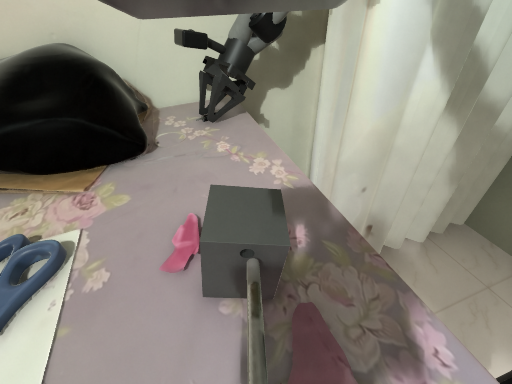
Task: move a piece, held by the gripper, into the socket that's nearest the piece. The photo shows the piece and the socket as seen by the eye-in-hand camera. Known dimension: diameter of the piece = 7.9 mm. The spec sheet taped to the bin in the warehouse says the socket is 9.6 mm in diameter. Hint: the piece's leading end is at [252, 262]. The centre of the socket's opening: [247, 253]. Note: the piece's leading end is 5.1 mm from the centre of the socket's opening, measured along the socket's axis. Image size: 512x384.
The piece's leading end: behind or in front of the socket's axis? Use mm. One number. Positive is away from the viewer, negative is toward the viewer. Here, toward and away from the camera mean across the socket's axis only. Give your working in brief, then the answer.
Leading end at [252, 262], socket at [247, 253]
Gap along the axis ≈ 5.1 mm
Pushed straight in, it lands at [252, 256]
Its miss has a component of 2.7 px away from the viewer
Scale that way ≈ 0.93 px/mm
Offset = 2.7 / 0.93 = 2.9 mm
So: 2.9
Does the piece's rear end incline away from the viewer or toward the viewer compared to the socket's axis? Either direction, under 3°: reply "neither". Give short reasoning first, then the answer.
If it were straight, the piece would be seen about 55° from end-on
It's seen about 42° from end-on
Its rear end leans 55 - 42 = 13° toward the viewer, so its leading end points away from the viewer
So: toward
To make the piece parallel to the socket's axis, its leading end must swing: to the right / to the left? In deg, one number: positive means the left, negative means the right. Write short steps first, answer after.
Leading end at [252, 262]
50 mm back along its center line: [256, 338]
If it were straight, that would be at [254, 351]
The difference has a component of 1.2 px to the right
At about 2.12 px/mm, that's 1.2 / 2.12 = 0.6 mm
Its rear end leans asin(0.6 / 50) = 1° that way, so its leading end points to the left
So: -1
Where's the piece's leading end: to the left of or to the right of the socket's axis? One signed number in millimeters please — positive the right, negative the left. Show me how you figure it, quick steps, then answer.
Leading end at [252, 262], socket at [247, 253]
Gap along the axis ≈ 5.1 mm
Pushed straight in, it lands at [252, 256]
Its miss has a component of 5.6 px to the right
Scale that way ≈ 1.52 px/mm
Offset = 5.6 / 1.52 = 3.7 mm
So: 3.7
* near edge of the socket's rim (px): [247, 248]
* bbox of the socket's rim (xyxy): [239, 248, 254, 258]
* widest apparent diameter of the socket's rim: 15 px
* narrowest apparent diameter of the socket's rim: 9 px
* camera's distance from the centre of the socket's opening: 16.4 cm
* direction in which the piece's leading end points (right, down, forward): [-0.04, -0.43, 0.90]
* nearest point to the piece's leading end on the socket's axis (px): [247, 260]
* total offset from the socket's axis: 4.7 mm
